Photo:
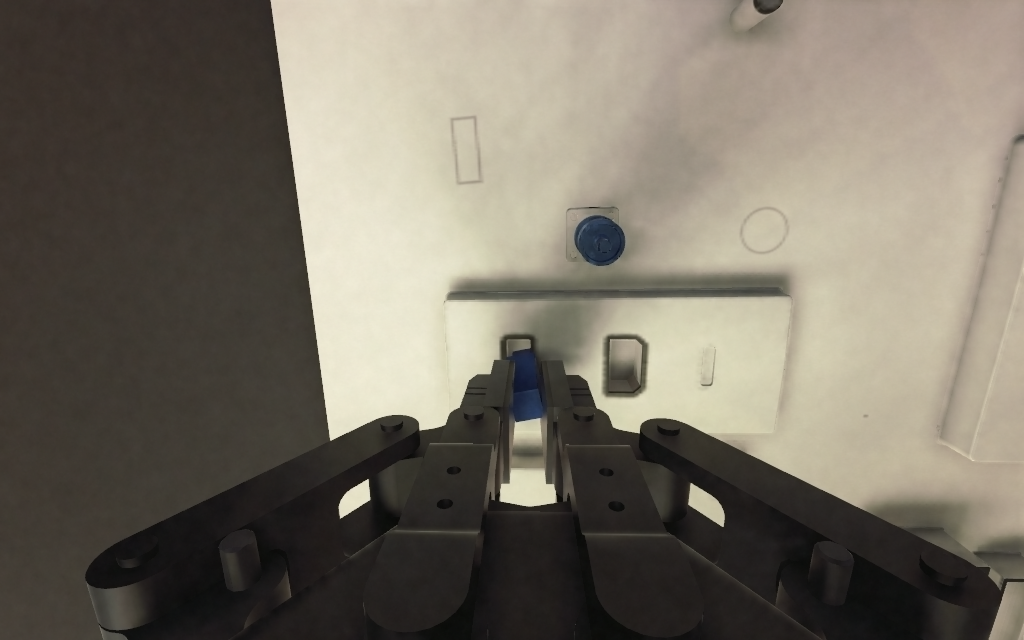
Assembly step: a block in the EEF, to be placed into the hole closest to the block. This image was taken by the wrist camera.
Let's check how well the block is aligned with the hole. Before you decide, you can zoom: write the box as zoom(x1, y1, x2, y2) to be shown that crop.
zoom(460, 300, 590, 430)
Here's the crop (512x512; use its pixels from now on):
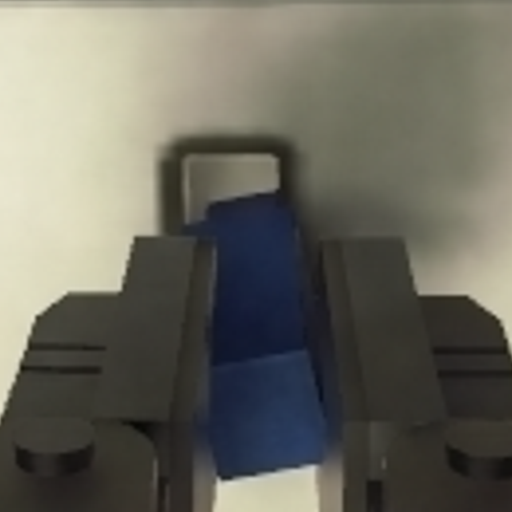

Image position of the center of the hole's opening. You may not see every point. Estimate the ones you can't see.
(232, 262)

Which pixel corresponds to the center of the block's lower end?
(265, 287)

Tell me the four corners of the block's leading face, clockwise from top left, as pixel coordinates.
(206, 202), (277, 187), (322, 370), (253, 385)

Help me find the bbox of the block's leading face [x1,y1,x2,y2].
[206, 187, 322, 385]

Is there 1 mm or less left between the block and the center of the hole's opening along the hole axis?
yes

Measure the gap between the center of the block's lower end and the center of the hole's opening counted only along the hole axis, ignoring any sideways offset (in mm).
0.7 mm

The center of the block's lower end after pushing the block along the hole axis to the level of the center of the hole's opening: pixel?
(265, 284)

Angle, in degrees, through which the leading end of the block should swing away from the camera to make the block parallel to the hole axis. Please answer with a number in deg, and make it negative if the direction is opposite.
-1

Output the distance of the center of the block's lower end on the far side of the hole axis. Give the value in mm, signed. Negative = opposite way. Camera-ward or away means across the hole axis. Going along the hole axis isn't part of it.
1.9

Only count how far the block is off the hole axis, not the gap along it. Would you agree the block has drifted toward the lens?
No

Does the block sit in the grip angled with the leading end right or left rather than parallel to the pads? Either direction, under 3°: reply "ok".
ok

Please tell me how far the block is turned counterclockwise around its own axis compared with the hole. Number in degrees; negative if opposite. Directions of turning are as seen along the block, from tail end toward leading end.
13

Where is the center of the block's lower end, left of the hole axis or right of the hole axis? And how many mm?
right, 3.0 mm

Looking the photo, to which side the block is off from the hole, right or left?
Right

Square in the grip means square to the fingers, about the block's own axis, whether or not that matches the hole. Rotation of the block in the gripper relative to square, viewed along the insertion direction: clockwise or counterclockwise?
Counterclockwise

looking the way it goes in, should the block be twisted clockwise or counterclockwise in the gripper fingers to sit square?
clockwise

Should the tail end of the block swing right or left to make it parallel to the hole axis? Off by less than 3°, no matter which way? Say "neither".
neither
